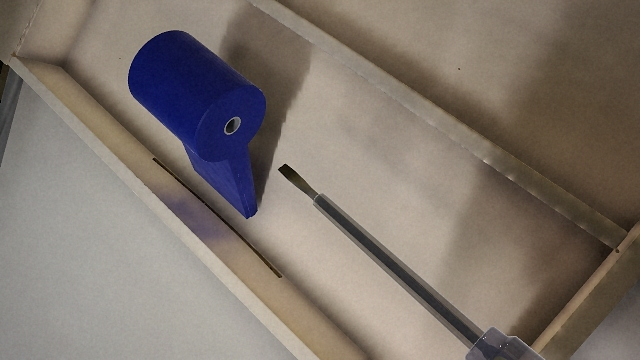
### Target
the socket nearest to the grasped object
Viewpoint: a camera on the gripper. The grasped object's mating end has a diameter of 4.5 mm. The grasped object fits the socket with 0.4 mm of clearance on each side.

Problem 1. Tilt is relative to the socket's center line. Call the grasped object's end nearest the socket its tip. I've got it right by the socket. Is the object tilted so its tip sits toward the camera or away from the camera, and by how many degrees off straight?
Tip away from the camera, 1.8°
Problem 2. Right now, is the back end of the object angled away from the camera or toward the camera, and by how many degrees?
Toward the camera, 1.8 degrees
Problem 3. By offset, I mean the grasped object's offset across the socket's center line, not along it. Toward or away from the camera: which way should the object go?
Away from the camera
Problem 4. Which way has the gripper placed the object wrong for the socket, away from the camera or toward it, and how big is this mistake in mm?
Toward the camera, 7.0 mm.
